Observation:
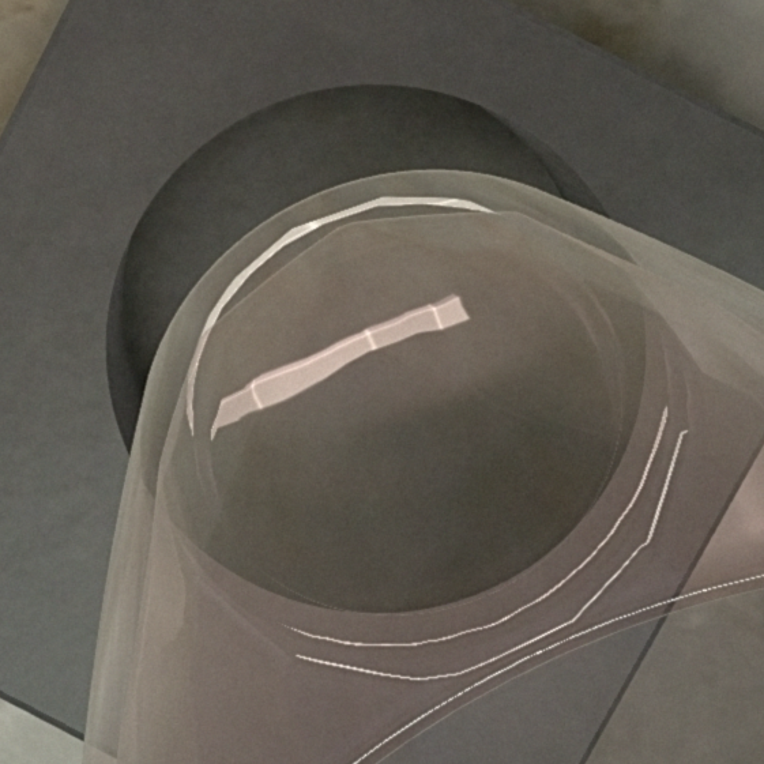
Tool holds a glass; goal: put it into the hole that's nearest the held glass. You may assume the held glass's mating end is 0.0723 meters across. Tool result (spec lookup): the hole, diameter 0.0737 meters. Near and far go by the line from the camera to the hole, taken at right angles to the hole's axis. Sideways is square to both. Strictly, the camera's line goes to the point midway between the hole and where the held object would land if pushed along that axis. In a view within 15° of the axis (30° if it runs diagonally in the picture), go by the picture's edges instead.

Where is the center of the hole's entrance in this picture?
[373, 351]
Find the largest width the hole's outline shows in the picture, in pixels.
540 px
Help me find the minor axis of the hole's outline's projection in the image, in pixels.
525 px
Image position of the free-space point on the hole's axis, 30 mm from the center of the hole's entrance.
[398, 415]
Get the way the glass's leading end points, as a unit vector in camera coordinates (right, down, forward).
[-0.07, -0.25, 0.97]
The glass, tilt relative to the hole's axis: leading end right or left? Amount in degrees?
Left, 3°
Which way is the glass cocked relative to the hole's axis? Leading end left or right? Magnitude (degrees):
Left, 3°
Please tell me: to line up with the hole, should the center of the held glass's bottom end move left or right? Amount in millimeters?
Left, 1 mm
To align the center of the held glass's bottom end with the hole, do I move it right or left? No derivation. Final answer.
Left
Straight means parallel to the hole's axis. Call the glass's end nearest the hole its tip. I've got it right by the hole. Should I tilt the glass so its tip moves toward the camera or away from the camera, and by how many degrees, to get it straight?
Tip away from the camera, 13°
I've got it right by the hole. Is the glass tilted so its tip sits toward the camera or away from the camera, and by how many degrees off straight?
Tip toward the camera, 13°
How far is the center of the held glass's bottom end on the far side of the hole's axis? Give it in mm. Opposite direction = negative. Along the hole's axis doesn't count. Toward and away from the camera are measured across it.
-1
